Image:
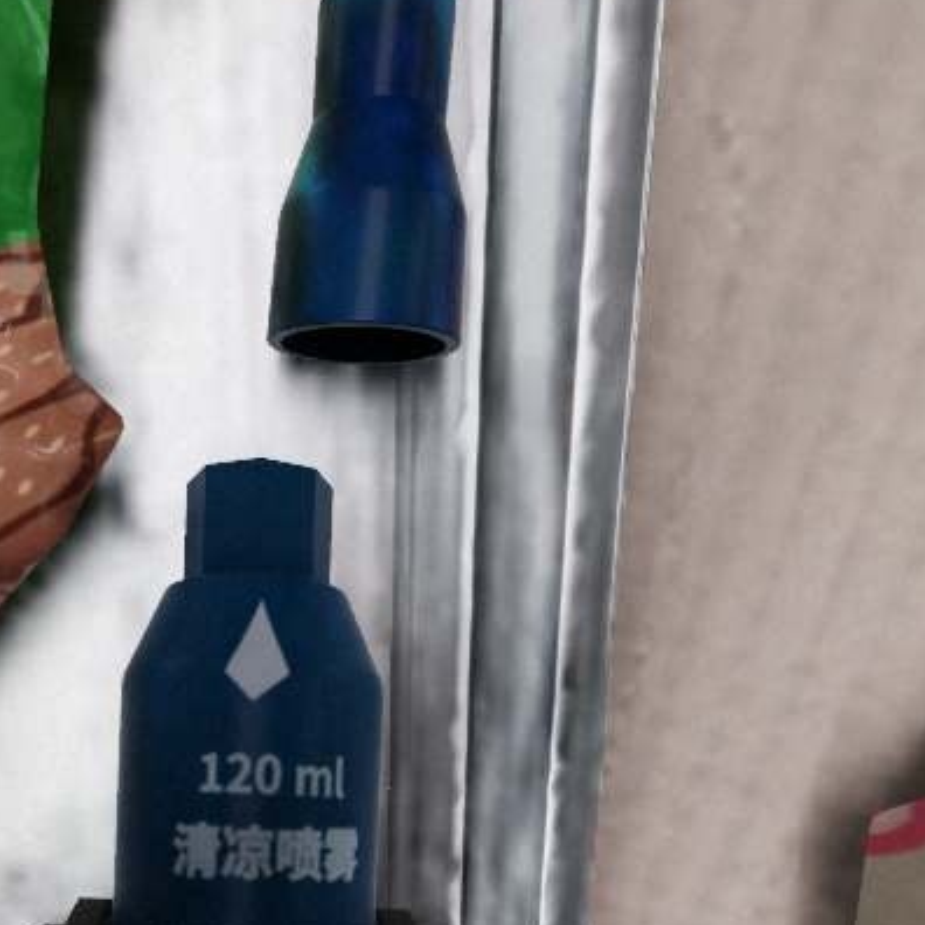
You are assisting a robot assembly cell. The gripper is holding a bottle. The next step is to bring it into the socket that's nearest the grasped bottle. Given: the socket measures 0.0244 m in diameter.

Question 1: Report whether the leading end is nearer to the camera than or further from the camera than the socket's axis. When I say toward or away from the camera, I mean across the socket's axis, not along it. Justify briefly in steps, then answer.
Leading end at [260, 486], socket at [362, 346]
Gap along the axis ≈ 20.4 mm
Pushed straight in, it lands at [266, 346]
Its miss has a component of 3.5 px further from the camera
Scale that way ≈ 1.43 px/mm
Offset = 3.5 / 1.43 = 2.4 mm
=> Further

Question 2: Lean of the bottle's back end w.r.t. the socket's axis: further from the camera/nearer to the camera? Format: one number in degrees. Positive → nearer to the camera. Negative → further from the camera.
16

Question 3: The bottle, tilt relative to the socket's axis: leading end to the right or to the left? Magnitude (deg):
Left, 1 degree
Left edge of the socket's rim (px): [280, 343]
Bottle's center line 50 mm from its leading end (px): [248, 796]
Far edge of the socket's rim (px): [357, 362]
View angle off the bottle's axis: 70 degrees
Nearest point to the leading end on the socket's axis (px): [352, 488]
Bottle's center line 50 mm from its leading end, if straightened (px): [246, 786]
